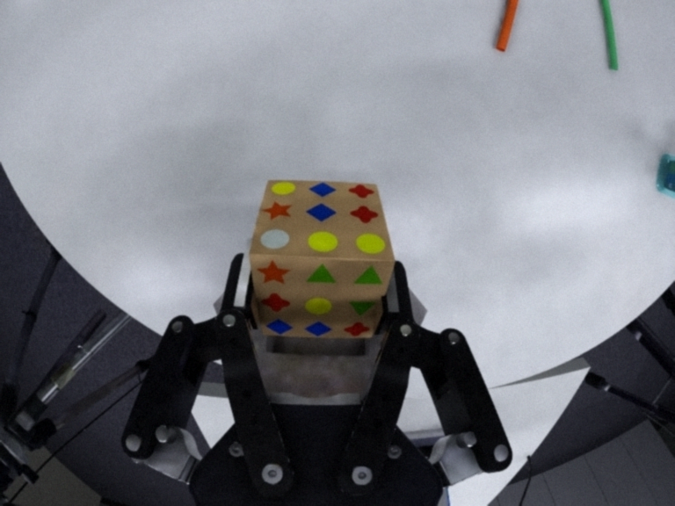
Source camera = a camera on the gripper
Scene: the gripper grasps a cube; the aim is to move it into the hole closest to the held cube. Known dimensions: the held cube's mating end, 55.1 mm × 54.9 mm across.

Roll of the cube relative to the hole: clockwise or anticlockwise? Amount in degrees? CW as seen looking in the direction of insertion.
Anticlockwise, 1.4 deg
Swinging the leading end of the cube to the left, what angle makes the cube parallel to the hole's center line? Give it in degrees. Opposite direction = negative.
-0.7
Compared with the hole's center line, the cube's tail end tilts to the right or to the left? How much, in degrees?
Right, 0.7 deg
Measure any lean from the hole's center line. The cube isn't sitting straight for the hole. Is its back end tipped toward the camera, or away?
Away
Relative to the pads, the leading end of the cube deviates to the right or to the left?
Right
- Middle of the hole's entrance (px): (319, 309)
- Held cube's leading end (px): (319, 295)
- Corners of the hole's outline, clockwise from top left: (276, 268), (366, 270), (371, 355), (265, 352)
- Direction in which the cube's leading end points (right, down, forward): [-0.05, 0.73, 0.69]
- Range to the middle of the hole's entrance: 18.3 cm
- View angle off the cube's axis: 38.9 deg
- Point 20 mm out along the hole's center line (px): (319, 289)
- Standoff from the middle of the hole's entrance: 13 mm
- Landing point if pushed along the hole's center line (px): (319, 308)
